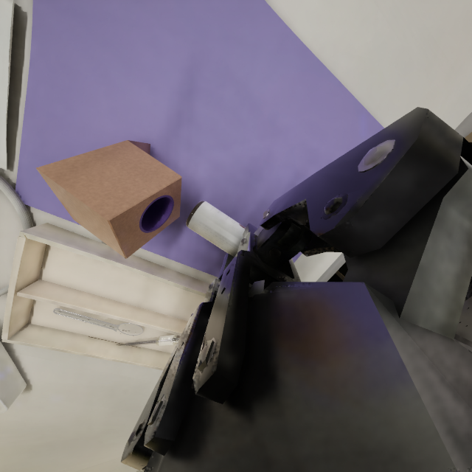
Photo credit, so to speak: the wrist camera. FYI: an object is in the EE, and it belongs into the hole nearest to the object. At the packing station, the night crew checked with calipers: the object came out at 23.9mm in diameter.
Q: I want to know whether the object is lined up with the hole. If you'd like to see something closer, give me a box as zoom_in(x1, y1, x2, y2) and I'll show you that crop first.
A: zoom_in(100, 100, 260, 260)
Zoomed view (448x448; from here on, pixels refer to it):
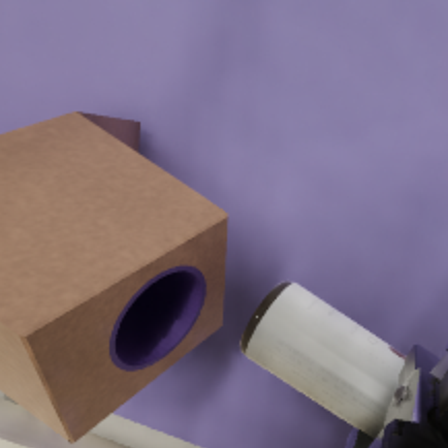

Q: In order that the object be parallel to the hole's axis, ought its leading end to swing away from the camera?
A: Yes

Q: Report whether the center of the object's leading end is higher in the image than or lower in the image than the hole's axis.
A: Higher

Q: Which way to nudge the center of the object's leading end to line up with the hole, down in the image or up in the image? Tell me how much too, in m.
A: 0.016 m down

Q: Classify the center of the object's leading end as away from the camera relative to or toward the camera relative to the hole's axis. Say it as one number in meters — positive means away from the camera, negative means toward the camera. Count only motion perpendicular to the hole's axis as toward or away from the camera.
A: +0.011

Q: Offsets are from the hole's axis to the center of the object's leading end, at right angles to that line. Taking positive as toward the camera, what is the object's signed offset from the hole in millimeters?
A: -11 mm

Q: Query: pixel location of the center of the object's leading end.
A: (263, 314)

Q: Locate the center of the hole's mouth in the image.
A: (162, 319)

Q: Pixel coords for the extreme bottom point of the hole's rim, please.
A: (127, 365)

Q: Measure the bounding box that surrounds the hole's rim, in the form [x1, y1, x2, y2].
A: [115, 271, 201, 365]

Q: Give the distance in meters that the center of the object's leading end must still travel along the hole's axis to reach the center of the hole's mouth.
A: 0.016 m

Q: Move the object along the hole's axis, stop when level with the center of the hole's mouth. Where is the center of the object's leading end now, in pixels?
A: (217, 282)

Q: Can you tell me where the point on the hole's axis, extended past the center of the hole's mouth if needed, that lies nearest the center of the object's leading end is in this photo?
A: (212, 355)

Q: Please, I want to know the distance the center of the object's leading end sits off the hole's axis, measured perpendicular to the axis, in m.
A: 0.019
